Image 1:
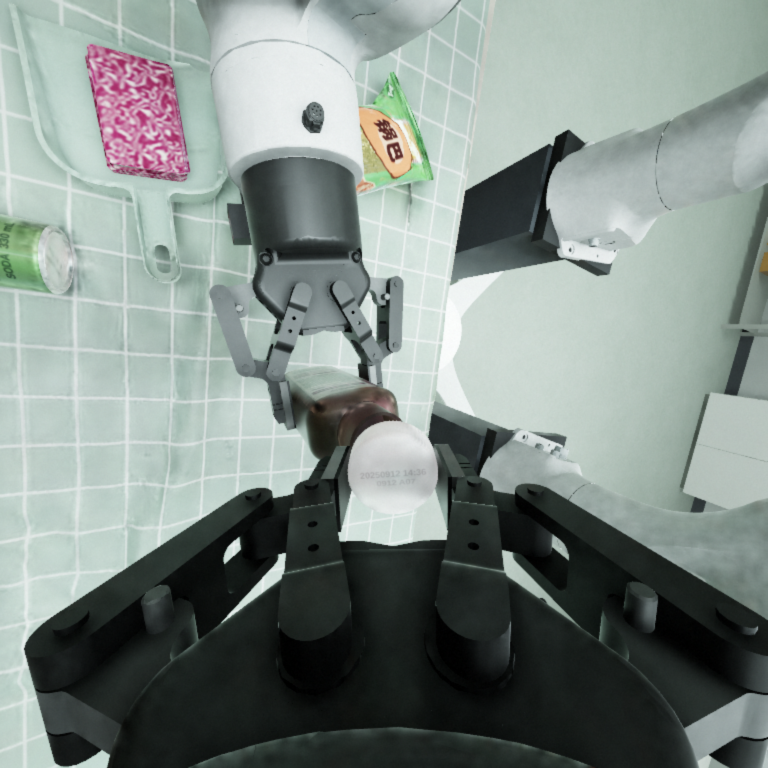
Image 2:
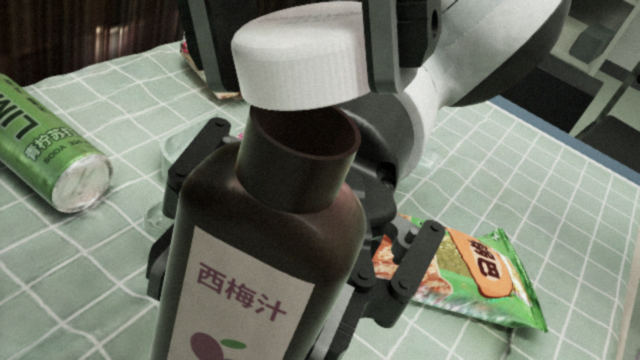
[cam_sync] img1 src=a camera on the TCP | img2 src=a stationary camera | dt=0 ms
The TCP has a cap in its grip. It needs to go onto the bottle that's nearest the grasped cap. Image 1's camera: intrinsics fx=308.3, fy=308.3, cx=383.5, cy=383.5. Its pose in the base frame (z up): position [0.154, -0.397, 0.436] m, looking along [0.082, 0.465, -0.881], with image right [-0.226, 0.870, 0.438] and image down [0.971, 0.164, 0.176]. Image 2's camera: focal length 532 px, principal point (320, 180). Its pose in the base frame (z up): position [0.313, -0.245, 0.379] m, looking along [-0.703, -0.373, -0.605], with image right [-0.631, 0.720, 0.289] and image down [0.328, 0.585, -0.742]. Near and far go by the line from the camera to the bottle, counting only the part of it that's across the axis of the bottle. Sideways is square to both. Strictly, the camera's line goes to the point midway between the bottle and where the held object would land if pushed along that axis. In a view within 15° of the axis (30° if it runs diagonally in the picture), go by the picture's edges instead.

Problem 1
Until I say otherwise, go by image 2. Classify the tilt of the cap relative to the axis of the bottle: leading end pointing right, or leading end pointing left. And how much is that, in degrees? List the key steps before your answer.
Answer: Leading end at (315, 79)
10 mm back along its center line: (309, 44)
If it were straight, that would be at (326, 47)
The difference has a component of 17.0 px left
At about 3.78 px/mm, that's 17.0 / 3.78 = 4.5 mm
Its rear end leans asin(4.5 / 10) = 27° that way, so its leading end points right
So: 27° right

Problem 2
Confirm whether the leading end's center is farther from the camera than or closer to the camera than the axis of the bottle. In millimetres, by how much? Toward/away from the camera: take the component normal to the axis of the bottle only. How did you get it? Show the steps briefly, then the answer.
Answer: Image 2: leading end at (315, 79), bottle at (306, 122)
Image 1: leading end at (392, 459), bottle at (379, 443)
Let g be the gap along the axis, d the offset away from image 2's camera, and s the offset to the right in image 2
s ≈ -1.4 mm
In image 2 it looks 12.1 mm out along the axis: 0.85 g + 0.53 d = 12.1
In image 1 it looks 9.9 mm out along the axis: 0.55 g - 0.74 d + 0.4 s = 9.9
Solving: g = 15.7 mm, d = -2.4 mm
So: 2.4 mm closer

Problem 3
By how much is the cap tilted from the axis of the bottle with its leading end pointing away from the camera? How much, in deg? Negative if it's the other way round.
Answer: -5
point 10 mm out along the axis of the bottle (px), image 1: (388, 449)
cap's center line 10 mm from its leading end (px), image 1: (392, 470)
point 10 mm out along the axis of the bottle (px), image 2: (316, 94)
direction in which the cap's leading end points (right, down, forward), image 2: [0.16, 0.85, 0.50]
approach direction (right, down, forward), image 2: [-0.29, 0.74, 0.61]
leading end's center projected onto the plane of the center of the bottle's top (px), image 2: (300, 125)
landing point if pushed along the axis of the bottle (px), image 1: (378, 448)
